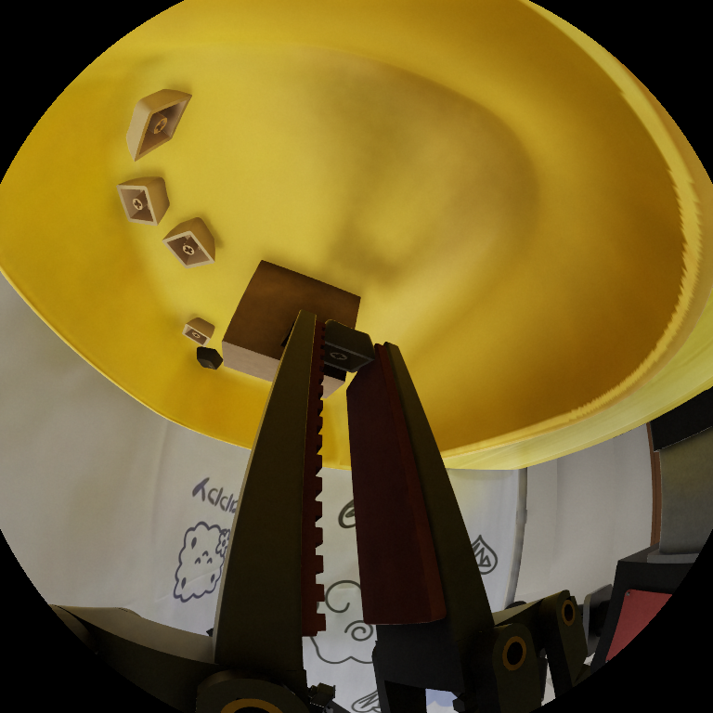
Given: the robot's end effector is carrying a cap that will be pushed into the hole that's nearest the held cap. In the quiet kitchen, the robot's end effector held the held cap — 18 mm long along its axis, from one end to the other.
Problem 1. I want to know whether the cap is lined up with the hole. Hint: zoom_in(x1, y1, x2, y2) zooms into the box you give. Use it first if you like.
zoom_in(270, 270, 410, 410)
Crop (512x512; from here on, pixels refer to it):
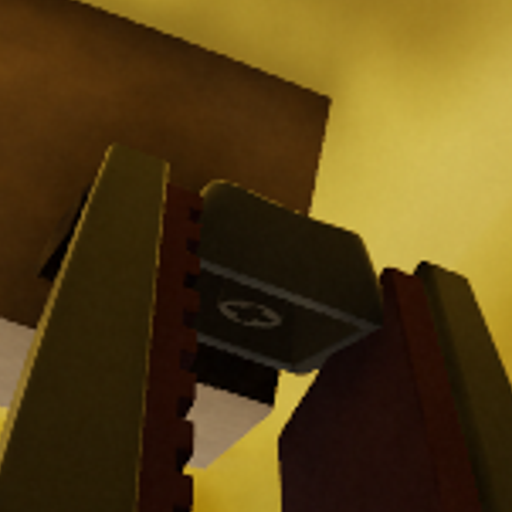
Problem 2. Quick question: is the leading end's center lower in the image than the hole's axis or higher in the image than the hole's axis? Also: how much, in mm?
Lower, 5 mm
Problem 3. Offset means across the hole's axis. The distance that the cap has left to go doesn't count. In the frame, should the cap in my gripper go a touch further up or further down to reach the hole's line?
up
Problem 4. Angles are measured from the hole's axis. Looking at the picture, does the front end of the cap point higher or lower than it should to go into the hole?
higher
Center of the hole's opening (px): x=147, y=256
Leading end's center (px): x=225, y=298
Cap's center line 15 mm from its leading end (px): x=286, y=253
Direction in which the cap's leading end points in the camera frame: [-0.40, 0.22, 0.89]
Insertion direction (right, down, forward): [-0.40, 0.39, 0.83]
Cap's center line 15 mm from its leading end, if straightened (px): x=286, y=221
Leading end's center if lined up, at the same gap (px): x=157, y=238
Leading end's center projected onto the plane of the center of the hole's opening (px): x=212, y=314
